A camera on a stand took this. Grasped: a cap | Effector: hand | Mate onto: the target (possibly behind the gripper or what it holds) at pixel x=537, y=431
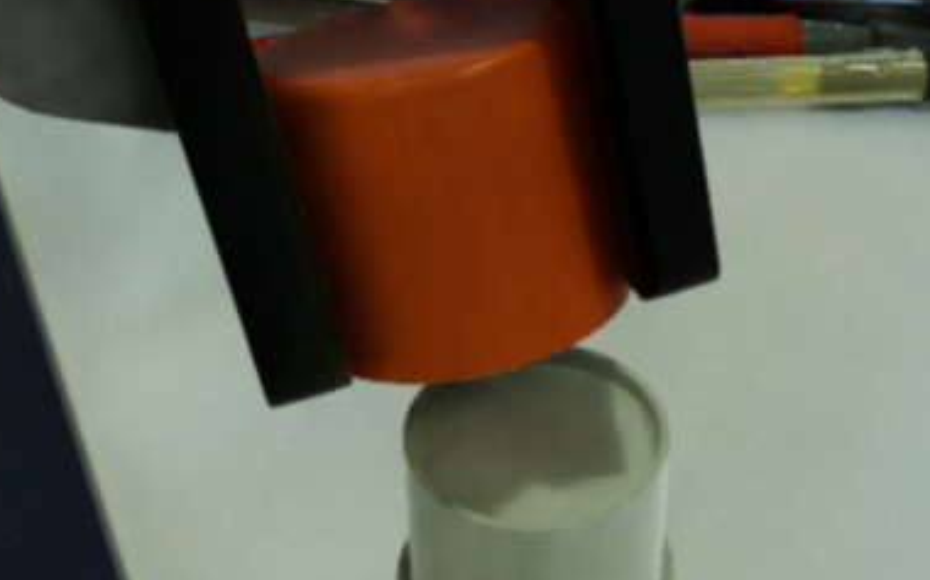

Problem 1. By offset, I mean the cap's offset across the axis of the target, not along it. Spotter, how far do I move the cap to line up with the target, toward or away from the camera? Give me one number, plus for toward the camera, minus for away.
+4 mm
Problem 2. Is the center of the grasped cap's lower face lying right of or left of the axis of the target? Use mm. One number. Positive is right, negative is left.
-5
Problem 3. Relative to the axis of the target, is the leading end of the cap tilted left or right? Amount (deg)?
Right, 11°
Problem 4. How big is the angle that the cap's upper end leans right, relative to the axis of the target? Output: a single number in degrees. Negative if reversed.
-11
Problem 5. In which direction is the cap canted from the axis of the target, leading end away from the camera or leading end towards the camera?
Towards
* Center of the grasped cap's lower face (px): (477, 311)
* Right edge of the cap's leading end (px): (632, 282)
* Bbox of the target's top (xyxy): [402, 342, 667, 529]
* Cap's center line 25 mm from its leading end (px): (410, 34)
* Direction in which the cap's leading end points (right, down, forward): [0.13, 0.89, 0.45]
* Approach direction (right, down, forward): [-0.12, 0.73, 0.67]
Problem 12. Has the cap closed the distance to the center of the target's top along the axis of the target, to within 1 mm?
No
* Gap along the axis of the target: 11 mm
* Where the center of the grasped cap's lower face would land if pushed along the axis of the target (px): (479, 401)
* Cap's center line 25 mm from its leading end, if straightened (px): (469, 70)
